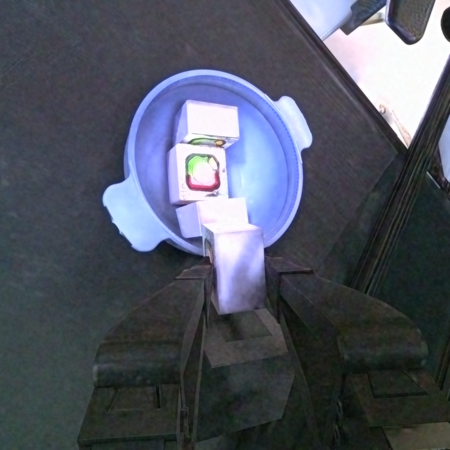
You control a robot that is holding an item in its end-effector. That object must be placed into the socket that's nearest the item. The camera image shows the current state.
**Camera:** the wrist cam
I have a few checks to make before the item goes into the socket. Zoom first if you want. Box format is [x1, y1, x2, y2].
[110, 180, 290, 360]
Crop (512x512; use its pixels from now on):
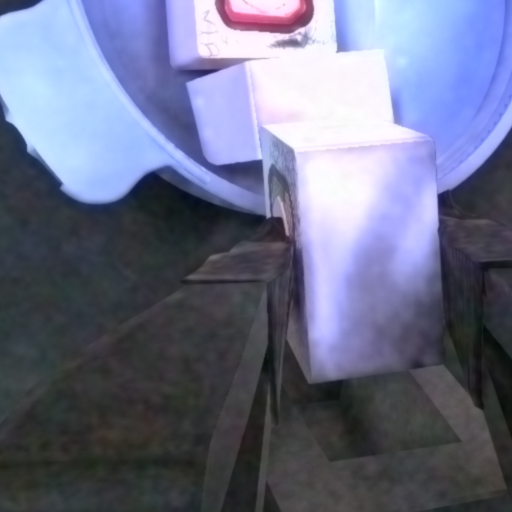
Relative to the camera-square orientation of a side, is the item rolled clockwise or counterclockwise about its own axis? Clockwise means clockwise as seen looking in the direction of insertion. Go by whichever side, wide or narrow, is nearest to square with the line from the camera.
counterclockwise
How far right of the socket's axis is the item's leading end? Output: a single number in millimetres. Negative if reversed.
-0.4
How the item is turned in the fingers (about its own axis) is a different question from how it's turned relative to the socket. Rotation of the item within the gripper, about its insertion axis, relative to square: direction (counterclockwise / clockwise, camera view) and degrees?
counterclockwise, 10°
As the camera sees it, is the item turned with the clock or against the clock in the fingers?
against
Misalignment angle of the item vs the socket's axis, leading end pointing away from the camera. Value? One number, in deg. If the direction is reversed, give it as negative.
-10
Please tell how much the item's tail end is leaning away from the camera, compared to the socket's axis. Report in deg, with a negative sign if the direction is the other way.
10
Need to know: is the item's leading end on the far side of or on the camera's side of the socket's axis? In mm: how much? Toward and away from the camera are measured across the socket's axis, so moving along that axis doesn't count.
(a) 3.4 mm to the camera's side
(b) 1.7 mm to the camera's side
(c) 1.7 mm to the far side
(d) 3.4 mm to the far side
c
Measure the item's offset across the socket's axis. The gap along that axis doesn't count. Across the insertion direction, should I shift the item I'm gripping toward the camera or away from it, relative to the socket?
I should shift it toward the camera.
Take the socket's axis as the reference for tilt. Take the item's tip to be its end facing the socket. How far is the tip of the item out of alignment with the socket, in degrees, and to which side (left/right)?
15 degrees, right
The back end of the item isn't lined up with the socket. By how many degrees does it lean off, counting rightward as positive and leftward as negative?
-15°
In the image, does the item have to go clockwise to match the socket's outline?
No.
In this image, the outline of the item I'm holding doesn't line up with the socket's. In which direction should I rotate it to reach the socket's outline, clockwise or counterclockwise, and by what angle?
Counterclockwise, 12°.
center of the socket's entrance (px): (345, 374)
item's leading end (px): (350, 337)
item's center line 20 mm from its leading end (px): (343, 226)
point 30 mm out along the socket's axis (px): (377, 222)
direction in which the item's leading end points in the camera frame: [0.06, 0.99, 0.12]
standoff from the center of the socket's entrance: 6.4 mm
